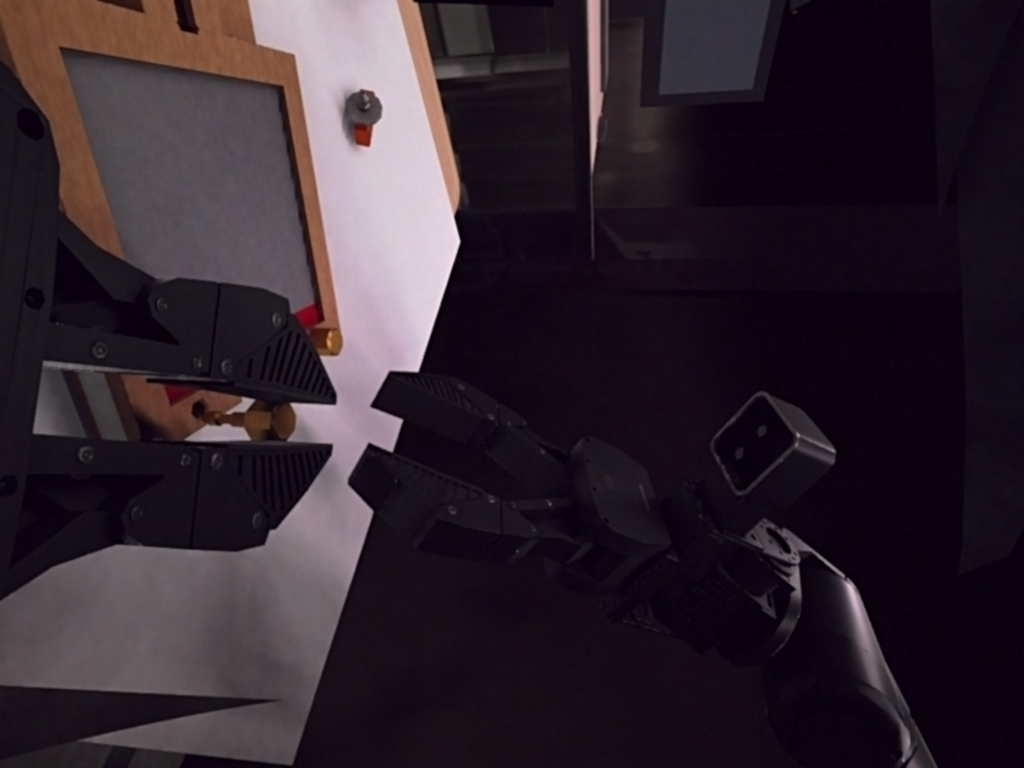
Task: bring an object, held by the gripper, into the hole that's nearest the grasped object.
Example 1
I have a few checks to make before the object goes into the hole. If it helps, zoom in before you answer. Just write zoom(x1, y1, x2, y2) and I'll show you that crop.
zoom(170, 350, 300, 480)
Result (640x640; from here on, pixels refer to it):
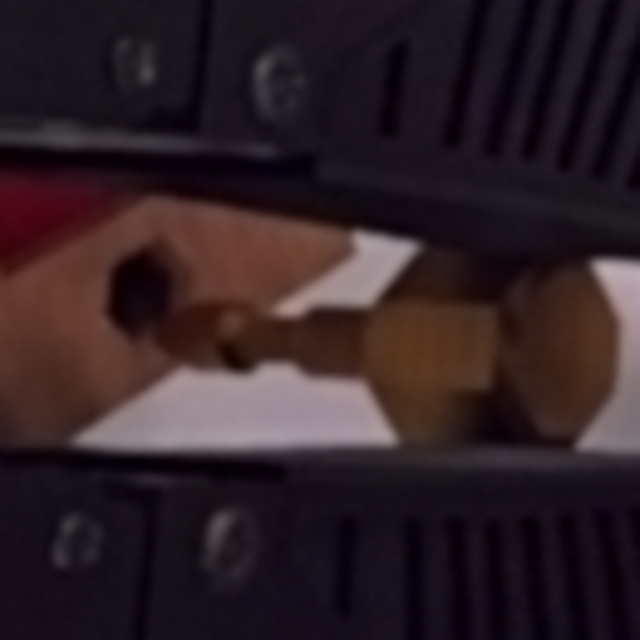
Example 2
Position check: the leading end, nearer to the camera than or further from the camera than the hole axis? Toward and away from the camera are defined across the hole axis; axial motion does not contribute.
nearer
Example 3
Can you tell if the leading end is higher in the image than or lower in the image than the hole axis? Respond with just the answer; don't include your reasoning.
lower
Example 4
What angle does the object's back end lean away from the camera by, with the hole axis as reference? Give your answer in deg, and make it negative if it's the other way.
-1
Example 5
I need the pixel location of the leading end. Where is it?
(161, 334)
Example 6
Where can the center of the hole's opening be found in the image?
(149, 296)
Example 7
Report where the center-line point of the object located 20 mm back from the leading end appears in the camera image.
(381, 344)
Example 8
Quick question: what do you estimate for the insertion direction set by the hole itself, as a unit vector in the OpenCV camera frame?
[-0.98, -0.05, 0.20]
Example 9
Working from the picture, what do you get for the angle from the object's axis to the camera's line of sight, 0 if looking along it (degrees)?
48
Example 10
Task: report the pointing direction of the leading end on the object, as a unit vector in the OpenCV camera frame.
[-0.98, -0.03, 0.21]
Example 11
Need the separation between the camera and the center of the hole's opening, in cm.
25.4 cm
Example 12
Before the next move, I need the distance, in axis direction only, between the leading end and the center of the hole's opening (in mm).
6.5
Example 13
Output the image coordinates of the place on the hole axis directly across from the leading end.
(219, 300)
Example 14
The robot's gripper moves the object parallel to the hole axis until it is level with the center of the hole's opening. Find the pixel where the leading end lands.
(90, 329)
